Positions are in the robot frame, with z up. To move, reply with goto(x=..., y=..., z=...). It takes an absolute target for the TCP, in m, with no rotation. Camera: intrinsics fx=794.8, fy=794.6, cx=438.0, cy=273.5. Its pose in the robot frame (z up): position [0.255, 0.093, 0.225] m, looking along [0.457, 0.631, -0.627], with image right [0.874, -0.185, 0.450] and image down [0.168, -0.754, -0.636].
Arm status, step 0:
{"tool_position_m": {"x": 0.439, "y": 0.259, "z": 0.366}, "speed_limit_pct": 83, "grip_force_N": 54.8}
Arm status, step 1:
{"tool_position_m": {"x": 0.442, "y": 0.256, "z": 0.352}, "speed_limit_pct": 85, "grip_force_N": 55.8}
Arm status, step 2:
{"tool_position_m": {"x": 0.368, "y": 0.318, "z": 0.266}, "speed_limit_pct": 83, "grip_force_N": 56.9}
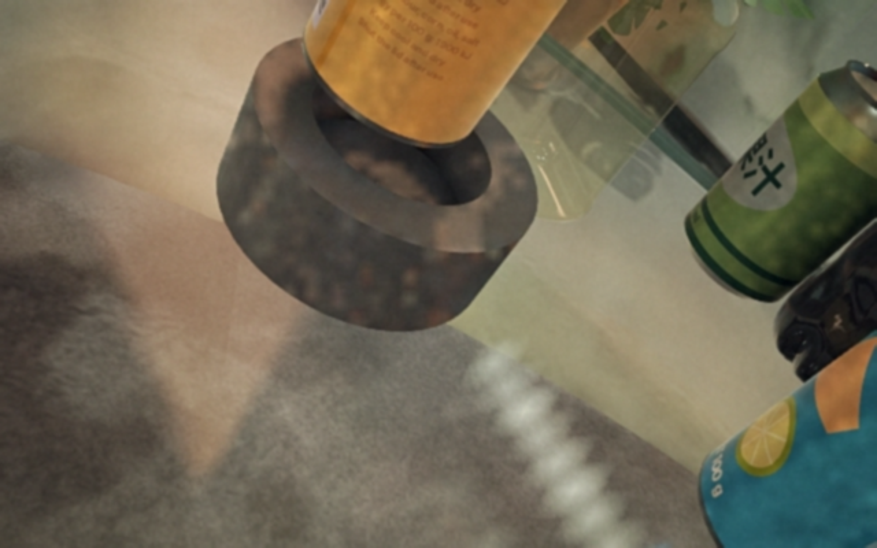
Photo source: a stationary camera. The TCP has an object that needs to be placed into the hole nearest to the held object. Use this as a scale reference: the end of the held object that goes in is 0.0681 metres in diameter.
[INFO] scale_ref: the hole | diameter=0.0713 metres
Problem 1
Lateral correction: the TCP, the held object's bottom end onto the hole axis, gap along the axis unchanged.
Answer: goto(x=0.378, y=0.307, z=0.266)
